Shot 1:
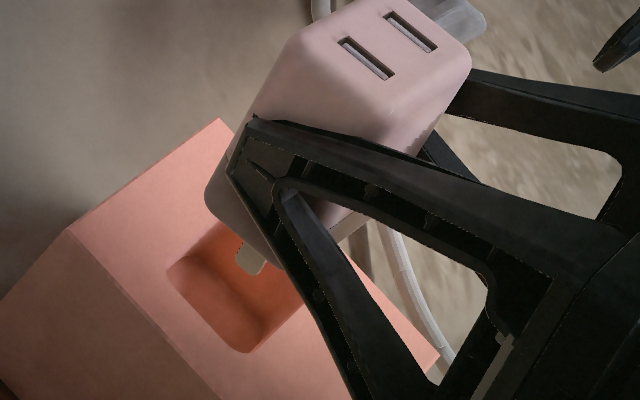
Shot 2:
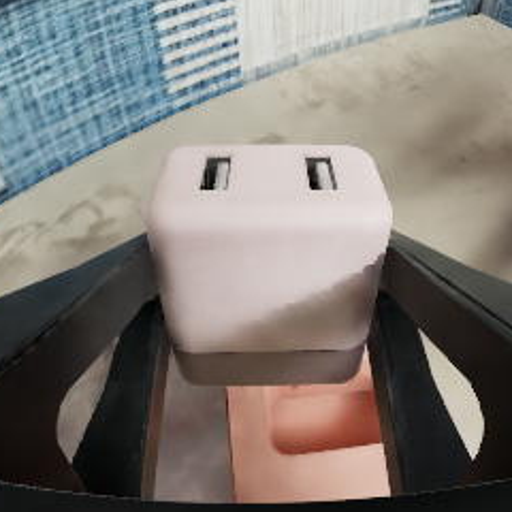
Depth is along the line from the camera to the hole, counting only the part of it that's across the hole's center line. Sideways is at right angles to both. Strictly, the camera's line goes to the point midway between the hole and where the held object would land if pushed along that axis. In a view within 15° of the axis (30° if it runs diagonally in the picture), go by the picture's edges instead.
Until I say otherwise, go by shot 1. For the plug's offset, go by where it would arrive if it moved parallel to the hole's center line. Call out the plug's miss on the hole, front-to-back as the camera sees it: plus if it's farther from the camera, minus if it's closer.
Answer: -20.2 mm
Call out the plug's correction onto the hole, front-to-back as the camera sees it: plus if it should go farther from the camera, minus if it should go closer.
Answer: +20.2 mm
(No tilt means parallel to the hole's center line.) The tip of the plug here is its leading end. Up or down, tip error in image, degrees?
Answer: Down 12°
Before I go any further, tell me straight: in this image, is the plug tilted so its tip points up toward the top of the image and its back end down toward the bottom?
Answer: No
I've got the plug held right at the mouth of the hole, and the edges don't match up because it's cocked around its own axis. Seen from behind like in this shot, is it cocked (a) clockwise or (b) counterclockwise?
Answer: a
